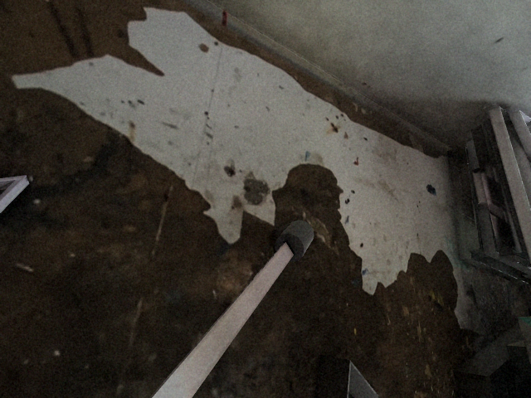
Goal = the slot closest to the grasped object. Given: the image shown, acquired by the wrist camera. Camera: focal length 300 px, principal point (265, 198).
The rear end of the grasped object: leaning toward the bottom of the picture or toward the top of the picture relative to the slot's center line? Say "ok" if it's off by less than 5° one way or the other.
ok
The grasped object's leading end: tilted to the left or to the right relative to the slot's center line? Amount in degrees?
right, 1°
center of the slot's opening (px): (289, 248)
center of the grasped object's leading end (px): (288, 249)
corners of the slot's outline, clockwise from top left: (282, 241), (286, 239), (295, 254), (291, 256)
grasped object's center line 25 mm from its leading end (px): (281, 258)
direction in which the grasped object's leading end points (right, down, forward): [0.36, -0.22, 0.90]
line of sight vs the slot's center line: 27°
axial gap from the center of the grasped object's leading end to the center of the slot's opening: 2 mm
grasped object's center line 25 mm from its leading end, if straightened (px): (281, 258)
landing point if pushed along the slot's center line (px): (289, 248)
